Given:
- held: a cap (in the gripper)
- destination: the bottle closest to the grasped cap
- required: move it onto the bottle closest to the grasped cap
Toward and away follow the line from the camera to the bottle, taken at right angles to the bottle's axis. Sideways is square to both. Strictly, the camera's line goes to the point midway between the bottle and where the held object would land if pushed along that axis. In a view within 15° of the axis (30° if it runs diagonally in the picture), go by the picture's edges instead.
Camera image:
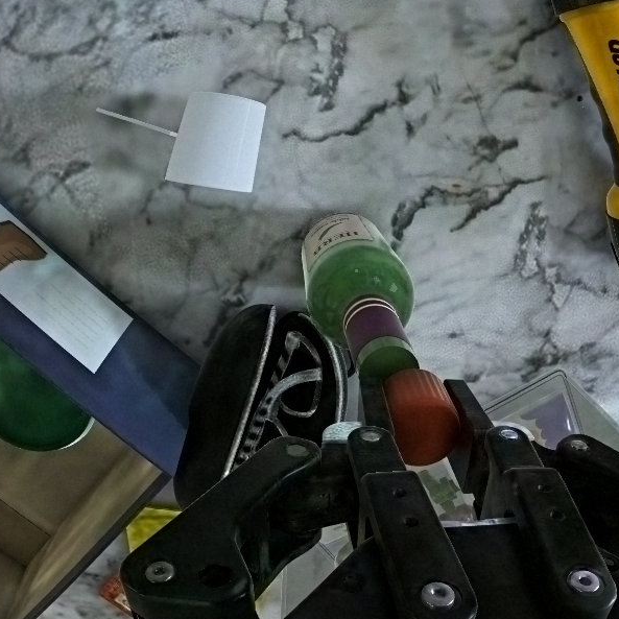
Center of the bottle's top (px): (389, 374)
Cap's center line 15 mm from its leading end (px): (419, 423)
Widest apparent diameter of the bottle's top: 62 px
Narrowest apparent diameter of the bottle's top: 54 px
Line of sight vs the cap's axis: 28 degrees
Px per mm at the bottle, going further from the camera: 2.6
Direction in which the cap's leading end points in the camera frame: [-0.03, -0.43, 0.90]
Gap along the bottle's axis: 6 mm
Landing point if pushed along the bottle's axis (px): (408, 392)
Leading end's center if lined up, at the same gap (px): (392, 382)
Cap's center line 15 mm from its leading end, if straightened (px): (421, 426)

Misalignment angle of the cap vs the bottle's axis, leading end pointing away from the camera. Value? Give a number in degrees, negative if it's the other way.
5

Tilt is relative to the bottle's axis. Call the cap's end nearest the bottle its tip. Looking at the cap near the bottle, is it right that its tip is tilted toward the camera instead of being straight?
No

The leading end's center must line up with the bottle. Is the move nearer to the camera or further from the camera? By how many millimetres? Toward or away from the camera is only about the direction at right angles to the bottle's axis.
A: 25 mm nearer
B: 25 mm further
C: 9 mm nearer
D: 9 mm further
C

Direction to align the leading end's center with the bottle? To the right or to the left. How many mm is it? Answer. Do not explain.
4 mm left
